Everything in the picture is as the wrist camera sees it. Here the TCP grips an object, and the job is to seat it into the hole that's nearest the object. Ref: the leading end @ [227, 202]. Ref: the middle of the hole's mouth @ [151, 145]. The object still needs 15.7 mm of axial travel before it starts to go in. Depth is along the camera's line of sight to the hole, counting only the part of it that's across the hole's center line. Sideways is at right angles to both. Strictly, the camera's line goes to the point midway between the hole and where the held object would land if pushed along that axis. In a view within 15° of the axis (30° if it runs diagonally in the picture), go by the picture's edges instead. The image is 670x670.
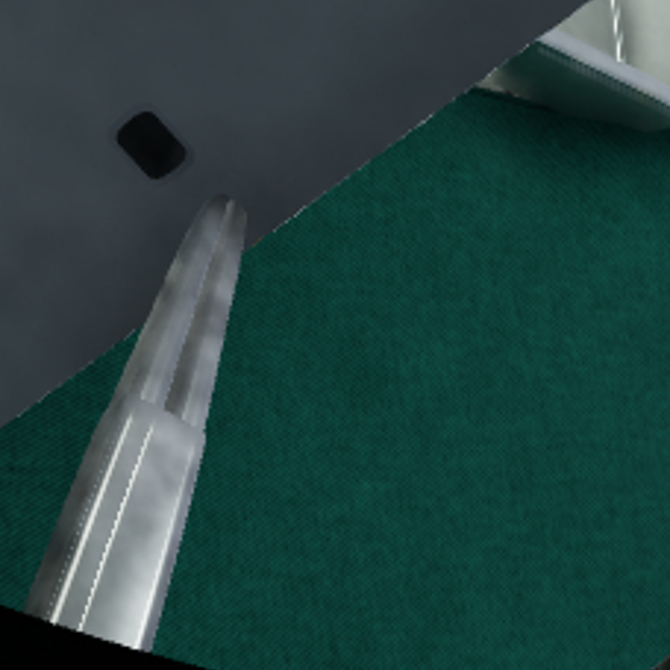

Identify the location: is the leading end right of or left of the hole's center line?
right
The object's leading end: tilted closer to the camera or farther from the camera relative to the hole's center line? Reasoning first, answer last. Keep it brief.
Leading end at [227, 202]
30 mm back along its center line: [103, 572]
If it were straight, that would be at [141, 440]
The difference has a component of 162.2 px farther from the camera
At about 14.43 px/mm, that's 162.2 / 14.43 = 11.2 mm
Its rear end leans asin(11.2 / 30) = 22° that way, so its leading end points closer to the camera
So: closer
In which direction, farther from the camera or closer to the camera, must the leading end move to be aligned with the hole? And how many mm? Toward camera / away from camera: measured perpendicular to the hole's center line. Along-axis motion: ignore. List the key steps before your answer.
Leading end at [227, 202], hole at [151, 145]
Gap along the axis ≈ 15.7 mm
Pushed straight in, it lands at [255, 122]
Its miss has a component of 63.5 px closer to the camera
Scale that way ≈ 10.72 px/mm
Offset = 63.5 / 10.72 = 5.9 mm
So: farther, 5.9 mm
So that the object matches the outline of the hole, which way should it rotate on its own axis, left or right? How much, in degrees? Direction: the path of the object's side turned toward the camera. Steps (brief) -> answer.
Across its leading end, its midline runs from [208, 191] to [246, 212]
Matched to the hole, that would run from [211, 188] to [242, 215]
So it's rolled about 16° left
So: right, 16°
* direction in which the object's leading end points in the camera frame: [0.25, -0.65, 0.71]
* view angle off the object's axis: 49°
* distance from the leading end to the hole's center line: 9.4 mm
